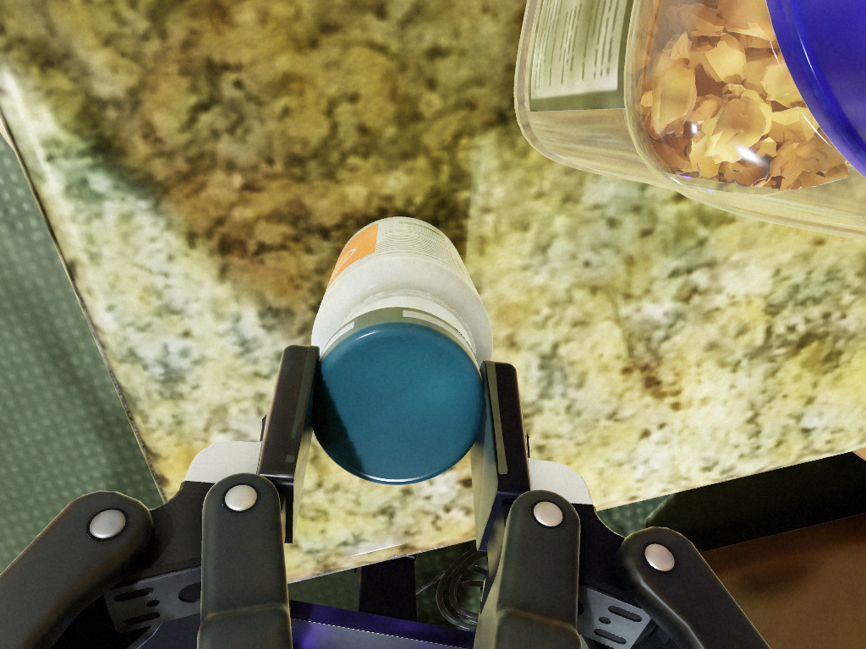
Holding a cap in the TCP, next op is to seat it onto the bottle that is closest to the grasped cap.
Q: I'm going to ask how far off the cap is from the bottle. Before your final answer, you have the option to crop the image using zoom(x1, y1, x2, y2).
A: zoom(230, 200, 550, 520)
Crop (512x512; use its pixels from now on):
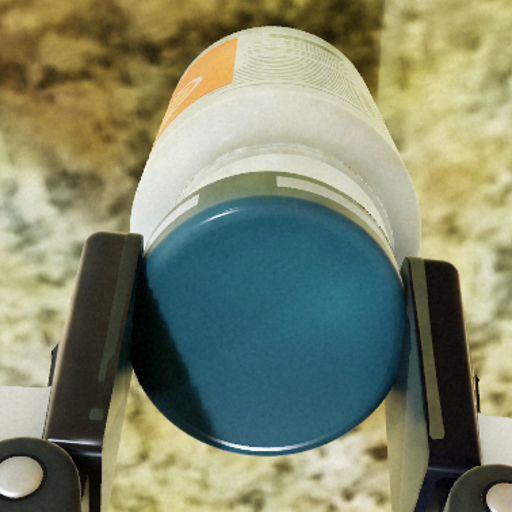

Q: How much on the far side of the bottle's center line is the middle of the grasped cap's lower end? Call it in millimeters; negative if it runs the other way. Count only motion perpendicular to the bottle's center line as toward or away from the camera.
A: -0.5

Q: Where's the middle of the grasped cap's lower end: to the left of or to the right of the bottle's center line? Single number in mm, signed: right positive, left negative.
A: -1.7

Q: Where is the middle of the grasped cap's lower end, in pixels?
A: (268, 295)

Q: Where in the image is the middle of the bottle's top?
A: (279, 291)

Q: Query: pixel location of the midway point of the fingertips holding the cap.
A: (269, 284)

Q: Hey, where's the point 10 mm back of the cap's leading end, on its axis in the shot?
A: (268, 324)

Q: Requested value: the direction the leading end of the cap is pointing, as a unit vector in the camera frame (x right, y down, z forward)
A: [-0.06, -0.31, 0.95]

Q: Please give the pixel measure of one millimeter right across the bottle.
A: 6.7

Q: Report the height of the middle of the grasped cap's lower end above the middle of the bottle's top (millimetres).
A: 2.7

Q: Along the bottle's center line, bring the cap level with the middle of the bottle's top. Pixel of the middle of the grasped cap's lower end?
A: (267, 288)
